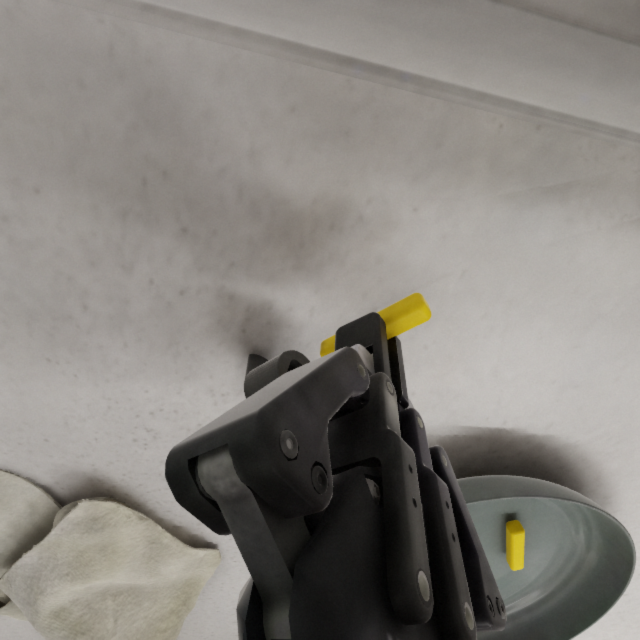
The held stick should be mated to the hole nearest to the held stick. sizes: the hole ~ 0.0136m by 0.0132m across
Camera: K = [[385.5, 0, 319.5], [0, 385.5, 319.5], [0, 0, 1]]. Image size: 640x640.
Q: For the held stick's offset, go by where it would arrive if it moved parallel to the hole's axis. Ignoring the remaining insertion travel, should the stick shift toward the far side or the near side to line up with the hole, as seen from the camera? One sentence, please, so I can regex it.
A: It should shift toward the near side.

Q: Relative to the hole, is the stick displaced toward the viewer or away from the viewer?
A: Away from the viewer

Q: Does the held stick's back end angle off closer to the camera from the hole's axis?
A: no

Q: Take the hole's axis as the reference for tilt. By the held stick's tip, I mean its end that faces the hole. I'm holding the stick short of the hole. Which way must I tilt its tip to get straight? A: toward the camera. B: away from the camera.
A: B

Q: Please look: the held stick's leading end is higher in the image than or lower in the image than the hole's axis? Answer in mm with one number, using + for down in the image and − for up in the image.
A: -2.6

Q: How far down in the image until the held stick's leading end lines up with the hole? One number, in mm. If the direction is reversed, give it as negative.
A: 2.6

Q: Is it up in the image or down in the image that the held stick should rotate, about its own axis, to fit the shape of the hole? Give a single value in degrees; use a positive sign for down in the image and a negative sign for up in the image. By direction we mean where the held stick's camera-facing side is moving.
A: 0

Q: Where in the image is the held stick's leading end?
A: [324, 355]

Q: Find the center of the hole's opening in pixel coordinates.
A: [298, 374]

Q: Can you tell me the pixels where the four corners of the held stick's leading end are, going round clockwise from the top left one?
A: [318, 341], [330, 355], [330, 369], [317, 356]

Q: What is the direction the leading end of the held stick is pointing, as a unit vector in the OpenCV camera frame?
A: [-0.82, 0.45, 0.36]

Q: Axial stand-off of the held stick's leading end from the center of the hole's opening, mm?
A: 17.6 mm

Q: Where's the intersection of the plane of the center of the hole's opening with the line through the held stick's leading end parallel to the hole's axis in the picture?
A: [299, 368]
